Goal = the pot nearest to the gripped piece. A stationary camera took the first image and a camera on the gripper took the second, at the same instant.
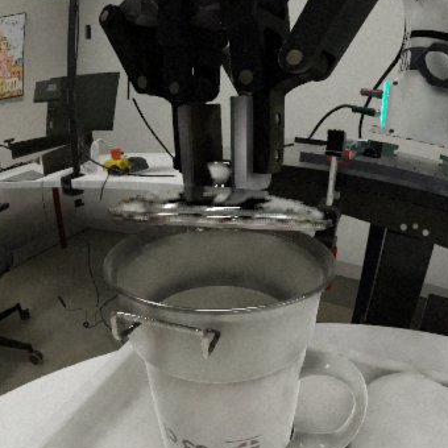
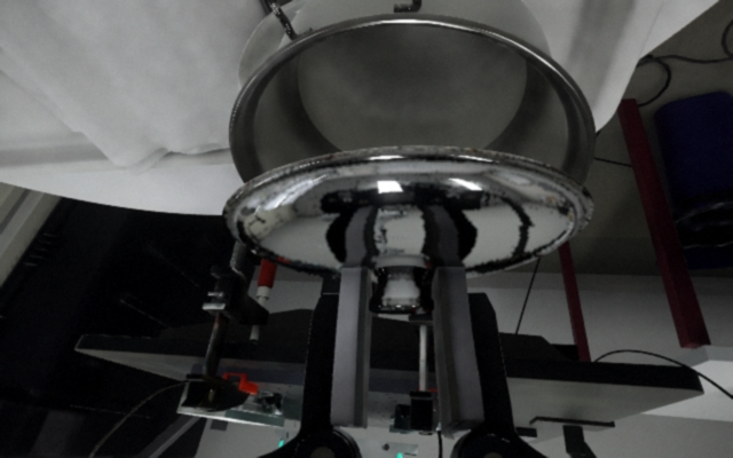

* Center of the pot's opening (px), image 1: (219, 250)
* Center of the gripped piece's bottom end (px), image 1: (218, 218)
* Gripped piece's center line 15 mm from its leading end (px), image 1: (220, 182)
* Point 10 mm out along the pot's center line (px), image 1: (219, 228)
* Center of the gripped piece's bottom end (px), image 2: (402, 225)
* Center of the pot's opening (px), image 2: (401, 184)
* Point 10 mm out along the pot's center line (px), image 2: (399, 212)
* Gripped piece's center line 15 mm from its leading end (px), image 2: (403, 279)
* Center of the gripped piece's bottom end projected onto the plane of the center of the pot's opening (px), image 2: (405, 184)
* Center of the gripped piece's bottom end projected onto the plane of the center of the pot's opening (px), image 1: (217, 249)

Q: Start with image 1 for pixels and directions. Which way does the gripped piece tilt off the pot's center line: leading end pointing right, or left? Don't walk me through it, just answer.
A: Left

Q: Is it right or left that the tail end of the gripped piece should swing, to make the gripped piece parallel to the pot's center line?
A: Left

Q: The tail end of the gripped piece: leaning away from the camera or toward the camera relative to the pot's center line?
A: Away

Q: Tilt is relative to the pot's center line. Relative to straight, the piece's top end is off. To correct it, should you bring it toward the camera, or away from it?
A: toward

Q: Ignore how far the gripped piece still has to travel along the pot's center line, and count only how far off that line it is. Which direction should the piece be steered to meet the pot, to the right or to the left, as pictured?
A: It should be steered to the right.

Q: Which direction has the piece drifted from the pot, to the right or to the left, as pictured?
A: It has drifted to the left.
